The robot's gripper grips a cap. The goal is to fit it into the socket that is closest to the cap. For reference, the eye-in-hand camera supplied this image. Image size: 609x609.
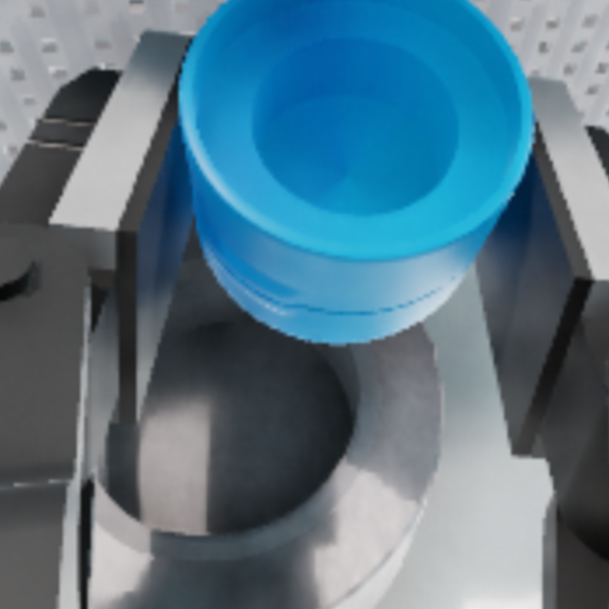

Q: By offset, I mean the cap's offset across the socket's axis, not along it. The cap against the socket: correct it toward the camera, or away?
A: toward the camera
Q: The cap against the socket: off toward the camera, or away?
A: away
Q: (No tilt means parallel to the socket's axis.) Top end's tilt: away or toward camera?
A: toward
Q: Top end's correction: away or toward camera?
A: away
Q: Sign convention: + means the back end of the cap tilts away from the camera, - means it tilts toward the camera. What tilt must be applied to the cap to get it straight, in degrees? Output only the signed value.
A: +7
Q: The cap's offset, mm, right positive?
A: 14.7 mm
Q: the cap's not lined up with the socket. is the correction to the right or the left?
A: to the left
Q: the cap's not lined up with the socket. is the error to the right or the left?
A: to the right
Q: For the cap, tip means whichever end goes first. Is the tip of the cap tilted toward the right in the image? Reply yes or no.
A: no
